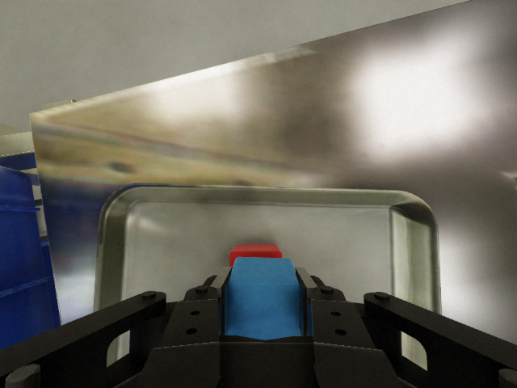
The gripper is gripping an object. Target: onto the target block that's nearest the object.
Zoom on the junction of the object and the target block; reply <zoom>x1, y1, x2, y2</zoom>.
<zoom>190, 220, 310, 340</zoom>
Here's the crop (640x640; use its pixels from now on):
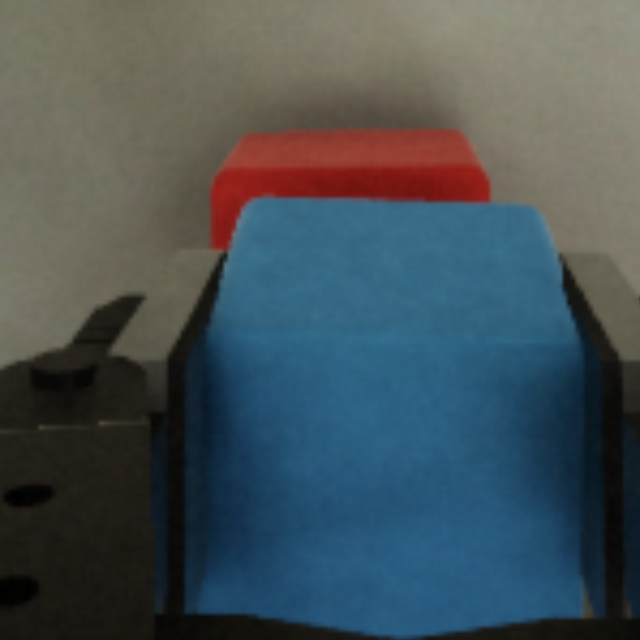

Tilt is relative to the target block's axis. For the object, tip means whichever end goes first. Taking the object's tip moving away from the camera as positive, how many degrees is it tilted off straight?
-10°

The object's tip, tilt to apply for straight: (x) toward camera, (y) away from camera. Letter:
y

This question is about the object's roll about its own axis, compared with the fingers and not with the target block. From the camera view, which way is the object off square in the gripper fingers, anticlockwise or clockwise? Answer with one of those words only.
clockwise

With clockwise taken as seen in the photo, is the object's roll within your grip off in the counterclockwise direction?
No

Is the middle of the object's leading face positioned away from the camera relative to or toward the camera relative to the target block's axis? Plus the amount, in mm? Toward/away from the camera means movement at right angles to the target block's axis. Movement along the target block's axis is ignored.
1.6 mm toward

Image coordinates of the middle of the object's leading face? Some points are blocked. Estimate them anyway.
(389, 353)

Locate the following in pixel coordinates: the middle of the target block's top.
(352, 331)

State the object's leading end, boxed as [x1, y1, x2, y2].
[240, 191, 542, 512]

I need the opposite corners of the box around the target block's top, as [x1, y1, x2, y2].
[212, 172, 494, 494]

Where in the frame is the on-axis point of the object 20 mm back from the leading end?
(390, 455)

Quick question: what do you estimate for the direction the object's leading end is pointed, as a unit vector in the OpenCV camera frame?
[0.01, -0.10, 0.99]

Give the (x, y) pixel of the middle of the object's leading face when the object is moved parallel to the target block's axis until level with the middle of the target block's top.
(387, 318)

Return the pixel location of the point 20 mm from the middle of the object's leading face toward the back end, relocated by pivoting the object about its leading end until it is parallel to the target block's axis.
(392, 420)

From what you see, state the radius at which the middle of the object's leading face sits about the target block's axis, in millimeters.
4.7
